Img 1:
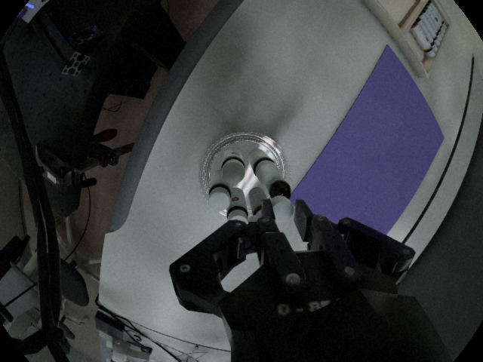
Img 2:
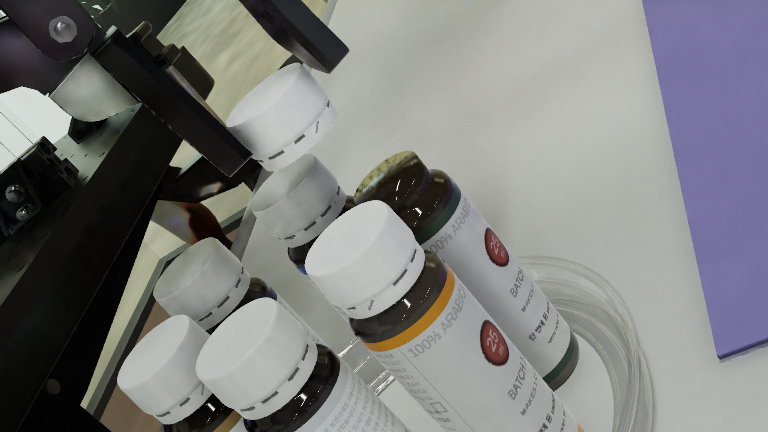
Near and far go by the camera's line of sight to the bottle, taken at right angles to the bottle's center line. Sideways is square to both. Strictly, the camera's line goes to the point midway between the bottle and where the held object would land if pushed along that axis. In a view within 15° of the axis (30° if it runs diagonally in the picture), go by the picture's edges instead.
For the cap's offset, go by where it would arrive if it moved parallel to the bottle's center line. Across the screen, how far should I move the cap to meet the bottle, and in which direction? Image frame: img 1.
9 mm to the right
